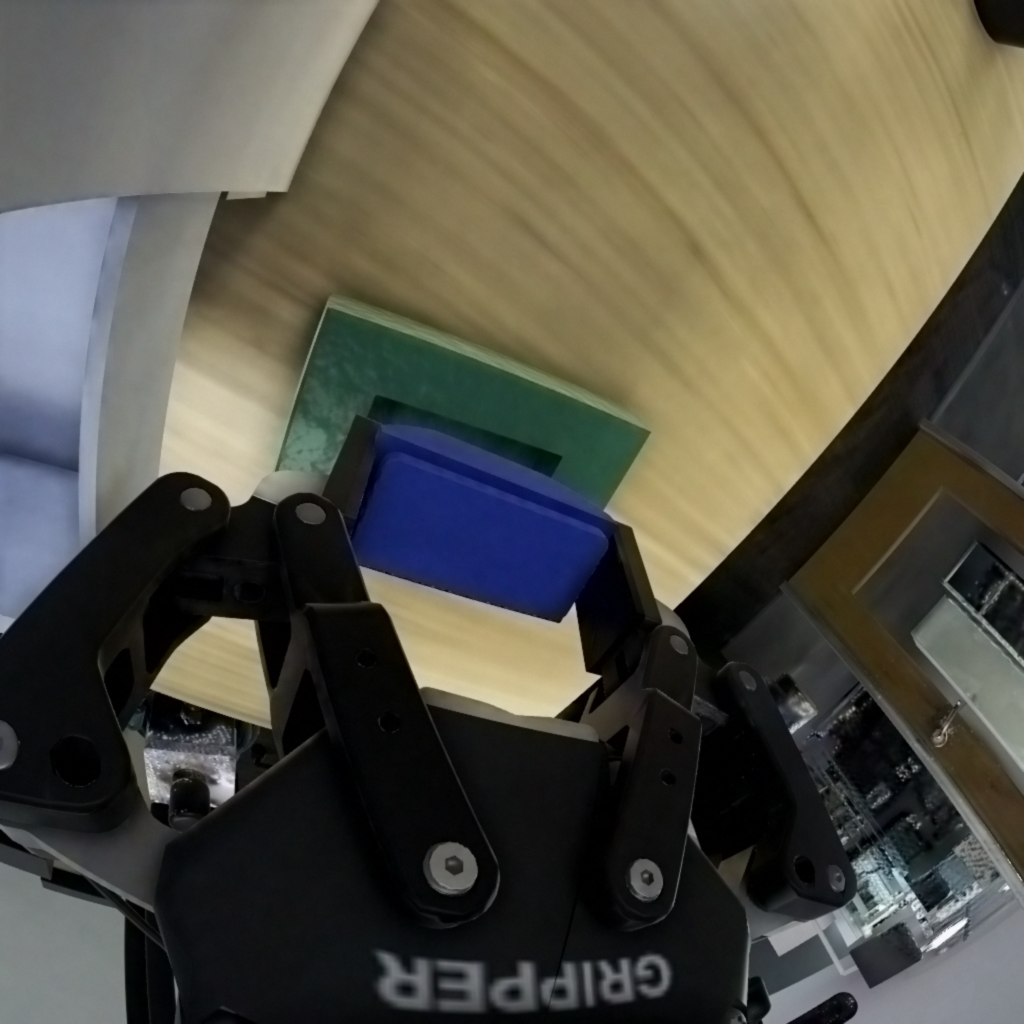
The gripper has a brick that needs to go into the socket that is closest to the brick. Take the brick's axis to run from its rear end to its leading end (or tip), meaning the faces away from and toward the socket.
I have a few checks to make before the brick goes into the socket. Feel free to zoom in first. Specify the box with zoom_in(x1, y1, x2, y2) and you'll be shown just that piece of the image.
zoom_in(240, 230, 690, 680)
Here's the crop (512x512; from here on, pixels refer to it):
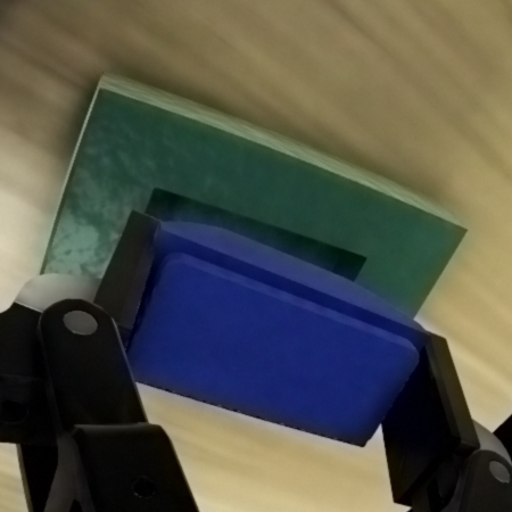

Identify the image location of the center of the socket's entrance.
(244, 275)

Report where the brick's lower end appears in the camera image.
(259, 314)

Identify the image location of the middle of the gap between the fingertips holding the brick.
(277, 297)

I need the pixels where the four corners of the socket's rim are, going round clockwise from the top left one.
(154, 186), (367, 257), (317, 346), (114, 295)

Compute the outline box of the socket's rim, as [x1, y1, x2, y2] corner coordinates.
[114, 186, 367, 346]

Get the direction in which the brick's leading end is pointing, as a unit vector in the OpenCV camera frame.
[-0.24, -0.43, 0.87]

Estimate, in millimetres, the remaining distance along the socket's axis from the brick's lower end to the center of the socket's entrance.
25.7 mm

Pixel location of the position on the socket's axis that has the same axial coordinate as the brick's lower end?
(264, 327)

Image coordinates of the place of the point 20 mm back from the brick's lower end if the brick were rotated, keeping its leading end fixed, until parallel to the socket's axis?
(278, 365)

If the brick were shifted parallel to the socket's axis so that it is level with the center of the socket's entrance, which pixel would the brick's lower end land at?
(239, 262)

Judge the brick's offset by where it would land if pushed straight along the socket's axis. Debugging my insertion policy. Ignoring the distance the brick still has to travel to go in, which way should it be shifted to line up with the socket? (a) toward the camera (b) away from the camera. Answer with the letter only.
b

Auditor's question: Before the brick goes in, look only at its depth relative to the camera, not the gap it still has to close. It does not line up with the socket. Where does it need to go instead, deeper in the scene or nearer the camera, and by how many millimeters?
Deeper in the scene, 4.3 mm

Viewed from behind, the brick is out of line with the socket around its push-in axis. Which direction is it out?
Clockwise

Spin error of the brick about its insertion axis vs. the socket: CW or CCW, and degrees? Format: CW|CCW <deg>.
CW 3

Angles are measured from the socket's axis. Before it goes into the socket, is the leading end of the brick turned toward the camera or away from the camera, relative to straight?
away

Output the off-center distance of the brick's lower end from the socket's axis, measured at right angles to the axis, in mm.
4.3 mm
